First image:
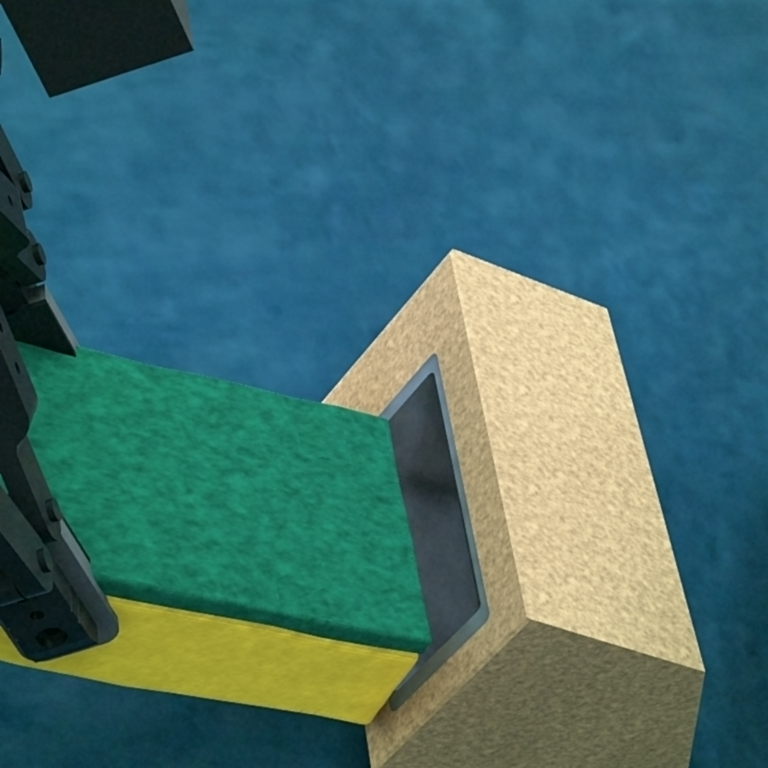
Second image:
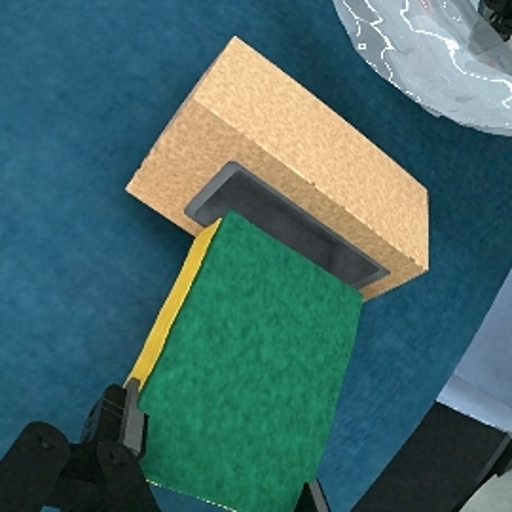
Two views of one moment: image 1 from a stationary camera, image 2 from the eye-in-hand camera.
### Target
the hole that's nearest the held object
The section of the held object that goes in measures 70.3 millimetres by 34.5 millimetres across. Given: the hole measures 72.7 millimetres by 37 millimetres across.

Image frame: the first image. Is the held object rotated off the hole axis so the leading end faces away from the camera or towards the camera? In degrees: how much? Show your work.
If it were straight, the held object would be seen about 60° from end-on
It's seen about 65° from end-on
Its tail end leans 65 - 60 = 5° away from the camera, so its leading end points towards the camera
=> 5° towards

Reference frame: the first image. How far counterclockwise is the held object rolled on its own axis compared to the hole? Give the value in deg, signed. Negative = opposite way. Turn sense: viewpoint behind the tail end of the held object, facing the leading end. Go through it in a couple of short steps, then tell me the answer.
Across its leading end, its midline runs from (362,461) to (404,687)
Matched to the hole, that would run from (364,459) to (402,689)
So it's rolled about 1° counterclockwise
=> 1

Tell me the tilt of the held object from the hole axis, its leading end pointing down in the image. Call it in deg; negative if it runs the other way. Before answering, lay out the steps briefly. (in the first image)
Leading end at (382,569)
50 mm back along its center line: (186,529)
If it were straight, that would be at (197,513)
The difference has a component of 18.8 px down in the image
At about 4.44 px/mm, that's 18.8 / 4.44 = 4.2 mm
Its tail end leans asin(4.2 / 50) = 5° that way, so its leading end points up in the image
=> -5

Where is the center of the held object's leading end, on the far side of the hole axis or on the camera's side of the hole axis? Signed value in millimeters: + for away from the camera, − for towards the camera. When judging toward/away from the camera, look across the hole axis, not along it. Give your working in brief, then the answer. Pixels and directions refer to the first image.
The first image: leading end at (382,569), hole at (412,529)
The second image: leading end at (279,264), hole at (286,243)
Let g be the gap along the axis, d the offset away from the first image's camera, and s the offset downward in the first image
s ≈ 11.1 mm
In the first image it looks 4.0 mm out along the axis: 0.87 g + 0.5 d - 0.01 s = 4.0
In the second image it looks -0.2 mm across the axis (right is positive): -0.96 d + 0.28 s = -0.2
Solving: g = 2.7 mm, d = 3.4 mm
=> 3.4

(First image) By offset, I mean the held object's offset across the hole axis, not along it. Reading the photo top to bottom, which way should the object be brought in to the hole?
Toward the top

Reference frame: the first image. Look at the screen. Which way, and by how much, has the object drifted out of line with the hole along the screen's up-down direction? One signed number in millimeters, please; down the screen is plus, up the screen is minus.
+11.1 mm

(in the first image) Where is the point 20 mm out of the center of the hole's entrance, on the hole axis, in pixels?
(341,507)

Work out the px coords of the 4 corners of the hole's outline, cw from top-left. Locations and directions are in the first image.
(434,368), (481,607), (390,698), (353,460)

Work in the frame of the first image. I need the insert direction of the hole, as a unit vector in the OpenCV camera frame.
[0.83, 0.29, 0.47]

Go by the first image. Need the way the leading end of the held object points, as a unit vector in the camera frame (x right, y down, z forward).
[0.89, 0.21, 0.41]

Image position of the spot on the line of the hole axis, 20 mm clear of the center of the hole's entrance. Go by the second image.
(274,282)

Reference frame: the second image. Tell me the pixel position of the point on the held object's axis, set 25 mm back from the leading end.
(261,316)

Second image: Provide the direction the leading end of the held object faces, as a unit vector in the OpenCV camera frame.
[0.35, -0.70, 0.62]

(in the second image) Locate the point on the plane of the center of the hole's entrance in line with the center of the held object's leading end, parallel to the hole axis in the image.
(280,259)

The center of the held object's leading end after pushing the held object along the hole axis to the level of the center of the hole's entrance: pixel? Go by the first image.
(391,572)
